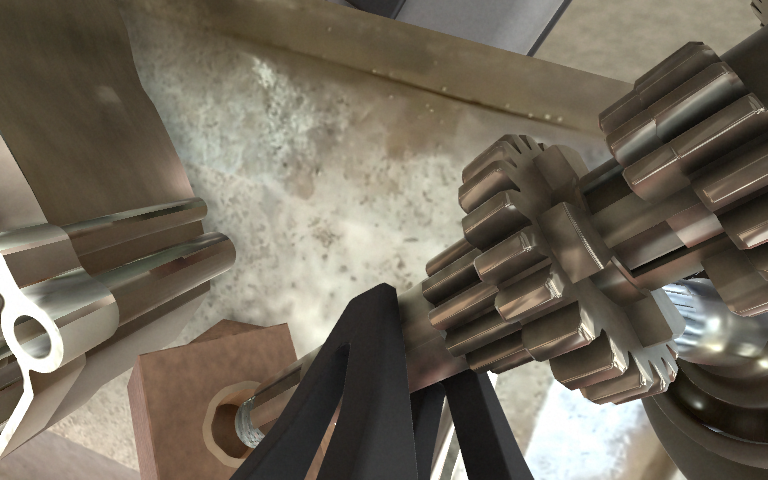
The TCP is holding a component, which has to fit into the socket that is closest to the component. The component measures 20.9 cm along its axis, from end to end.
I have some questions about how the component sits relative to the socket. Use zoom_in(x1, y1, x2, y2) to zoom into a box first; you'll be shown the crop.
zoom_in(160, 310, 330, 480)
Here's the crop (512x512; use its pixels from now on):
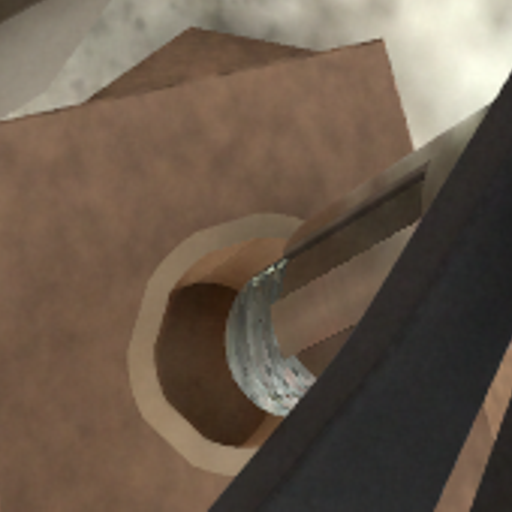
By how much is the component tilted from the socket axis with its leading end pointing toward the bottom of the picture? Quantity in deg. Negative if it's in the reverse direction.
0
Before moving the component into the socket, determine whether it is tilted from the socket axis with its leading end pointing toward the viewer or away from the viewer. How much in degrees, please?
Toward, 11°
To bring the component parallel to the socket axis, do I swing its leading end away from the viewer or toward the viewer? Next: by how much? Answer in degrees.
Away, 11°
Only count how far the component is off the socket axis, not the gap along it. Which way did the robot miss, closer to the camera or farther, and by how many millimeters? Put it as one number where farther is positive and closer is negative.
+2.9 mm
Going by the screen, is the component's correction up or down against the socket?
The correction is up on the screen.
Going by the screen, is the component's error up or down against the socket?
The error is down on the screen.
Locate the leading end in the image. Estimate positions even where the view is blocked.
[292, 338]
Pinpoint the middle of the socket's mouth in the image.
[257, 338]
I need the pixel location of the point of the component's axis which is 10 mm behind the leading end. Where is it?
[334, 316]
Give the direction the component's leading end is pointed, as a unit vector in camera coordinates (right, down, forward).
[-0.63, 0.49, 0.61]
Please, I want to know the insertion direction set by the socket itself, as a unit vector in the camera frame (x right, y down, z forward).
[-0.50, 0.45, 0.74]
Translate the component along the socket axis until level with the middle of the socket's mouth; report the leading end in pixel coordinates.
[287, 341]
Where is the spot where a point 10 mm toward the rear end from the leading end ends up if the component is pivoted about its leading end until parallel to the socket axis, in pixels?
[319, 325]
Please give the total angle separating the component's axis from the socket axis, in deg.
11°
